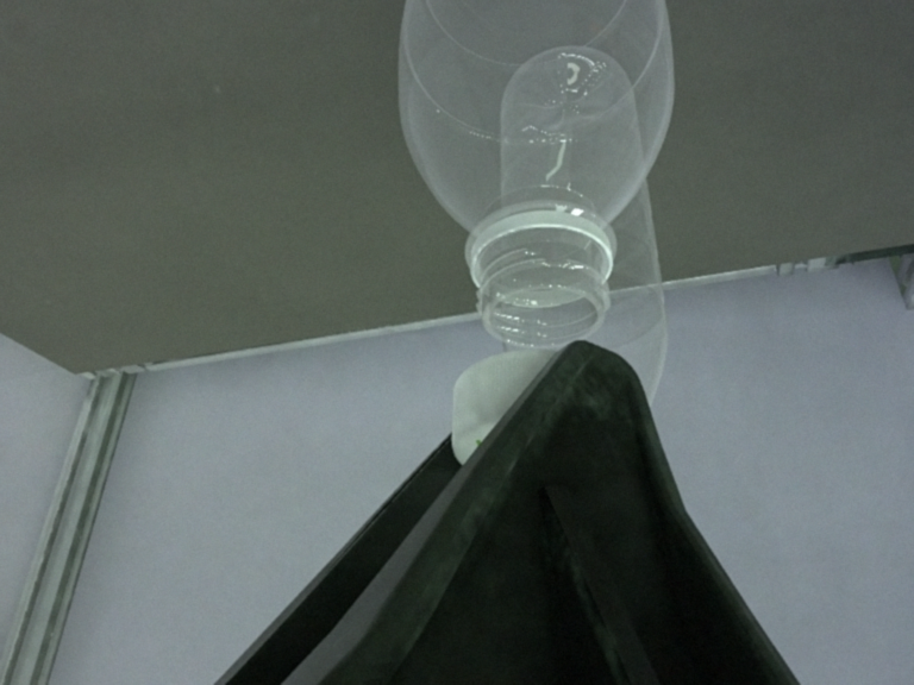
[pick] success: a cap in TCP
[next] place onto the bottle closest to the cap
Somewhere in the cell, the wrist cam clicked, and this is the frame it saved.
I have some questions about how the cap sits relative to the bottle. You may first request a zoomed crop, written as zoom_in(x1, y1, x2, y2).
zoom_in(380, 200, 640, 460)
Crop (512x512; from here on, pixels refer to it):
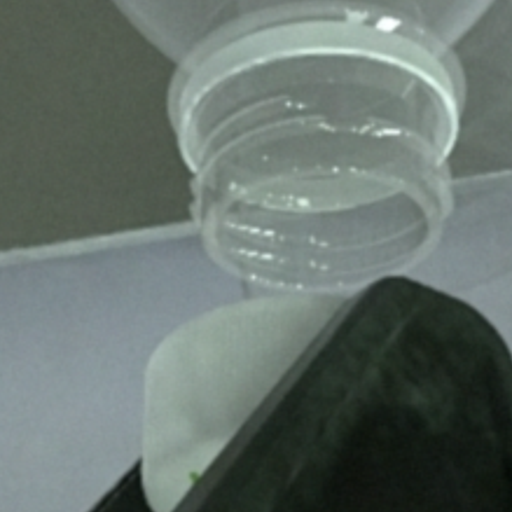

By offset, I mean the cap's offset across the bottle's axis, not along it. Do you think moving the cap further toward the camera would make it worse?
Yes

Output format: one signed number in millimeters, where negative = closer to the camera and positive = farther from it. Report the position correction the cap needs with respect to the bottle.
1.5

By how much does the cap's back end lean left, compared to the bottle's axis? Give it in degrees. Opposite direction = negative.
1

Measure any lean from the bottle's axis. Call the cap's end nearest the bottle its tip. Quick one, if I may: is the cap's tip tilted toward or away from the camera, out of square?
Away

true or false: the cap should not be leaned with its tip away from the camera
true

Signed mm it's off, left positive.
2.2 mm

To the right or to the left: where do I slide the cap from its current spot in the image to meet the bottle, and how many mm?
To the right, 2.2 mm
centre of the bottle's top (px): (320, 235)
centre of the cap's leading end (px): (303, 384)
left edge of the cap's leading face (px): (146, 387)
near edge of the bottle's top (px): (319, 167)
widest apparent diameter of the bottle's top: 243 px
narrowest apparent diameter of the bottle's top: 126 px
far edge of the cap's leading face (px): (306, 460)
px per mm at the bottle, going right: 9.7
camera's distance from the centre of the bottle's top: 13.8 cm
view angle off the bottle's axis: 59 degrees
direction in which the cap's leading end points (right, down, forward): [0.05, -0.81, 0.59]
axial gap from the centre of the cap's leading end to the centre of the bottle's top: 17.6 mm
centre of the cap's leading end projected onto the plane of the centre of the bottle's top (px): (298, 229)
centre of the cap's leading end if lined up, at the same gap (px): (326, 390)
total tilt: 7 degrees
